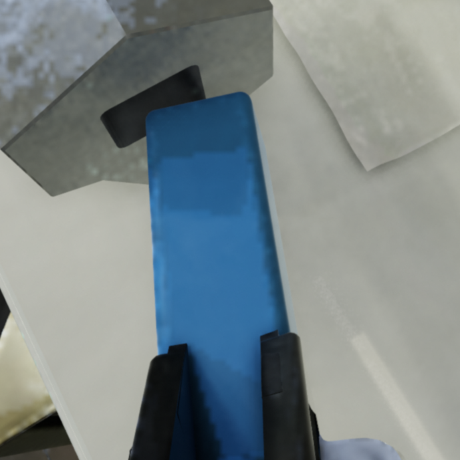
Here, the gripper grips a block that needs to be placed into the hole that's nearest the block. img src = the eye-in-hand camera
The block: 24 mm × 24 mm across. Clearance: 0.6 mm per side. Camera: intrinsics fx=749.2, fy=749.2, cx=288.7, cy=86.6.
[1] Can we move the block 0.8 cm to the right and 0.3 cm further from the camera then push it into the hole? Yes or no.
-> No. That move goes the wrong way. Swing the block's tail end 20° to the right and 19° further from the camera, pivoting on its leading end. Twist it 3° clockwise, as seen from its tail end. Move the block 0.8 cm to the left and 0.3 cm further from the camera. Then guide it straight in.

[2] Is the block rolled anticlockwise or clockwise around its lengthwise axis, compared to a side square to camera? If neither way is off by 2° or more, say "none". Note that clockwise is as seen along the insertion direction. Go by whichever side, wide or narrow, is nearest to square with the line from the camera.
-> Anticlockwise

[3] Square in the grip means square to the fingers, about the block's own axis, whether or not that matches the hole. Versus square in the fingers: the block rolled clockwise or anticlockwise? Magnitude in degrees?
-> 2° anticlockwise
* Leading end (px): (207, 127)
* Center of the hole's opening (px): (156, 108)
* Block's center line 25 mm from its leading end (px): (218, 220)
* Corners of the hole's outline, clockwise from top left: (97, 115), (197, 62), (206, 102), (119, 150)
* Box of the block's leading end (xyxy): [143, 85, 264, 164]
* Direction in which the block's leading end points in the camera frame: [-0.16, -0.76, 0.63]
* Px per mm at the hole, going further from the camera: 1.6
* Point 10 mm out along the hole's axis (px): (176, 142)
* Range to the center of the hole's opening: 18.4 cm
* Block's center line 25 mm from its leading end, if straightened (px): (261, 217)
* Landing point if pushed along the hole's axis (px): (182, 86)
